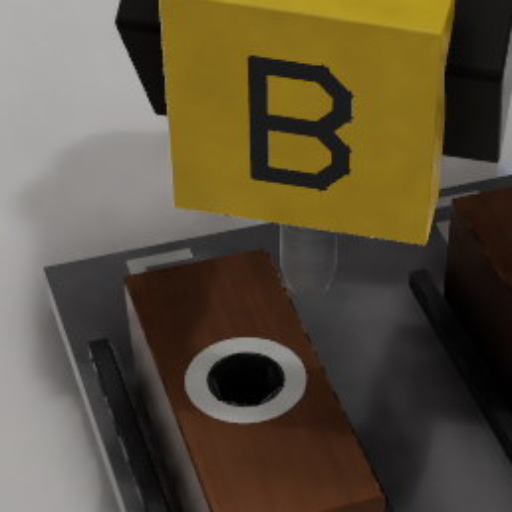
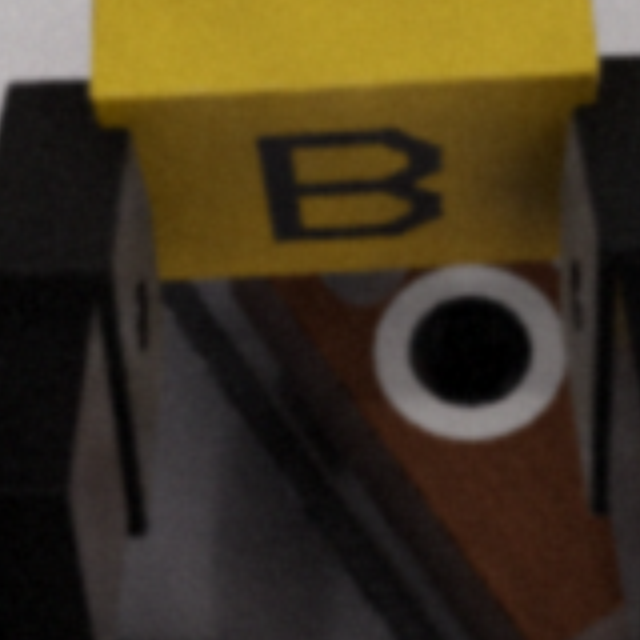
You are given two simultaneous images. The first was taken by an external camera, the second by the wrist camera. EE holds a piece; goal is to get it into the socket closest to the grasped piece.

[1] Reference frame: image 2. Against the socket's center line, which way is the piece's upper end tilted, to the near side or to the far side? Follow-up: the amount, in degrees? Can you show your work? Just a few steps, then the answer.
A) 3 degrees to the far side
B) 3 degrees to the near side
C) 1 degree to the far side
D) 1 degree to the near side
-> Lower end at (364, 275)
30 mm back along its center line: (344, 55)
If it were straight, that would be at (343, 30)
The difference has a component of 24.3 px to the near side
At about 15.69 px/mm, that's 24.3 / 15.69 = 1.5 mm
Its upper end leans asin(1.5 / 30) = 3° that way, so its lower end points to the far side
So: B
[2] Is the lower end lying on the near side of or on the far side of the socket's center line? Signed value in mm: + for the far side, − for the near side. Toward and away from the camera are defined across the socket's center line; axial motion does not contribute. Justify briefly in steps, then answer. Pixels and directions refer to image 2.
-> Image 2: lower end at (364, 275), socket at (470, 351)
Image 1: lower end at (308, 285), socket at (245, 378)
Let g be the gap along the axis, d the offset away from image 2's camera, and s the offset to the right in image 2
s ≈ -7.2 mm
In image 2 it looks 4.9 mm out along the axis: 0.41 g + 0.91 d + 0.05 s = 4.9
In image 1 it looks 9.9 mm out along the axis: 0.7 g - 0.68 d + 0.21 s = 9.9
Solving: g = 15.2 mm, d = -1.1 mm
So: -1.1
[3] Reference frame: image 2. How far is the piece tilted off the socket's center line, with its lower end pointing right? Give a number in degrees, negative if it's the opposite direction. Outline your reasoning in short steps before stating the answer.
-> Lower end at (364, 275)
30 mm back along its center line: (344, 55)
If it were straight, that would be at (343, 30)
The difference has a component of 0.8 px right
At about 18.59 px/mm, that's 0.8 / 18.59 = 0.0 mm
Its upper end leans asin(0.0 / 30) = 0° that way
So: 0
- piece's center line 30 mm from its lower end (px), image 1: (310, 37)
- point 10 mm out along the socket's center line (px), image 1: (242, 316)
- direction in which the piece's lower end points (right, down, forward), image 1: [-0.10, 0.71, 0.69]
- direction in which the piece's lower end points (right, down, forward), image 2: [0.03, 0.54, 0.84]
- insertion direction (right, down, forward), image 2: [0.03, 0.58, 0.82]
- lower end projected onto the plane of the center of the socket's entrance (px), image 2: (371, 367)
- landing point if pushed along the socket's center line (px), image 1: (308, 382)
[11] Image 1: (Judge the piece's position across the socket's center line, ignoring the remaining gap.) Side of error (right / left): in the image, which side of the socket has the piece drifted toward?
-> Right
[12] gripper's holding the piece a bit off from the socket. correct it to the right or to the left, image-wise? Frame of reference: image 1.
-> to the left
